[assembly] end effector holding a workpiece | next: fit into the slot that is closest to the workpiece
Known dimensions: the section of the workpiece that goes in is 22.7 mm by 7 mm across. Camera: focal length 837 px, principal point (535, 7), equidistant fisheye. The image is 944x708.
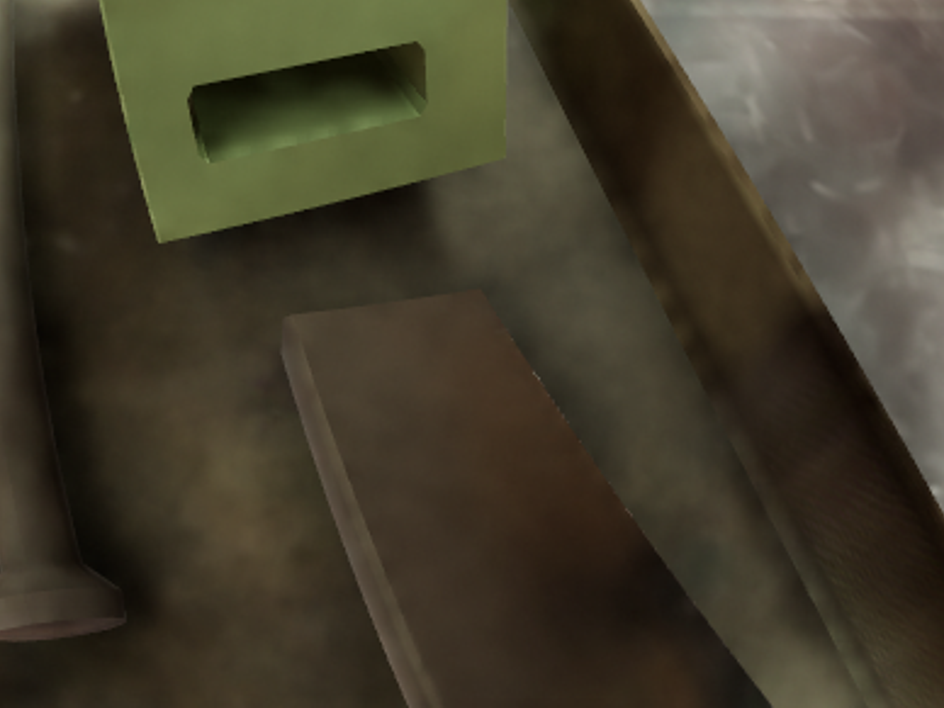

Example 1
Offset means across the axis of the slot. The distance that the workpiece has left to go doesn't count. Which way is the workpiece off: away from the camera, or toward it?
away

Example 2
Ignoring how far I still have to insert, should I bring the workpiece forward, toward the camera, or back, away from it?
I should bring it forward.

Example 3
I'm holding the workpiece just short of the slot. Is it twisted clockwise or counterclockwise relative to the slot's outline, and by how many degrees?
Clockwise, 12 degrees.

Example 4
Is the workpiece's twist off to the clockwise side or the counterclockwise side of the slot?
clockwise

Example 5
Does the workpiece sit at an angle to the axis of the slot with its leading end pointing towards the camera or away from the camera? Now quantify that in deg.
0°

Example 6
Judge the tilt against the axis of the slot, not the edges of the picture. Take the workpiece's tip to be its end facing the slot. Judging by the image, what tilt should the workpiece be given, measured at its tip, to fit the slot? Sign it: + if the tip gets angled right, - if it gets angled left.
-2°

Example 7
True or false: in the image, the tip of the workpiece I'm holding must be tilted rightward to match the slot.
False
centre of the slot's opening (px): (312, 102)
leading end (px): (382, 318)
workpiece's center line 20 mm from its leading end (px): (452, 467)
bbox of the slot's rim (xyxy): [184, 39, 427, 165]
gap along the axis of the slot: 11.2 mm
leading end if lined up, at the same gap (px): (343, 162)
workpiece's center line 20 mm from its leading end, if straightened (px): (460, 462)
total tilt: 2°
